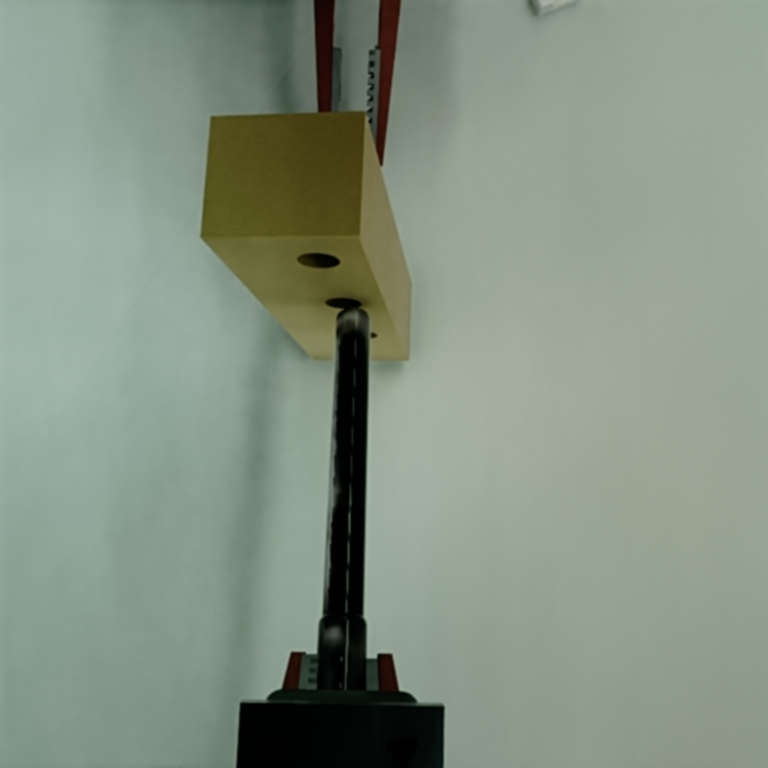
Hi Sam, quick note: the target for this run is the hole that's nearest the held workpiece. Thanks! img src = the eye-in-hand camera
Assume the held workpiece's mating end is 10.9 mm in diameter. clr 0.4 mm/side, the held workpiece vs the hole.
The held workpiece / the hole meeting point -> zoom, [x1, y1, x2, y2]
[290, 260, 460, 430]
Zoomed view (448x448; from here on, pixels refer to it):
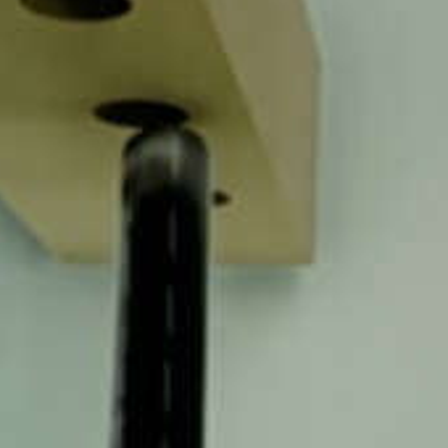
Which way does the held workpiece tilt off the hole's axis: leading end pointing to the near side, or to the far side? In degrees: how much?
Far side, 19°
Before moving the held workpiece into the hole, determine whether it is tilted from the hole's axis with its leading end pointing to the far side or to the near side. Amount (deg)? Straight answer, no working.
Far side, 19°
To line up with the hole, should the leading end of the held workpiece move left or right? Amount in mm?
Left, 3 mm
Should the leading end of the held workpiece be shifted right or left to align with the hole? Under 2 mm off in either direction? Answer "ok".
Left
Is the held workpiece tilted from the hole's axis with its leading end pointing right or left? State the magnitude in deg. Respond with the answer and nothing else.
0°
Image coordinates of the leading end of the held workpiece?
(167, 144)
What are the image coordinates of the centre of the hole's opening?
(140, 114)
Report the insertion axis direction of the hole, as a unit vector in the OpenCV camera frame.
[0.04, -0.98, 0.19]
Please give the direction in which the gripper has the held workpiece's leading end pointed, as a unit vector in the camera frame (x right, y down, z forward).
[0.01, -0.86, 0.50]
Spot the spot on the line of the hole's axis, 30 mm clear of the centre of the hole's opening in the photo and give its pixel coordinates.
(128, 356)
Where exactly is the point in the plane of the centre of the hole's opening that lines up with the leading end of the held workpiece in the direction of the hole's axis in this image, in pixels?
(169, 115)
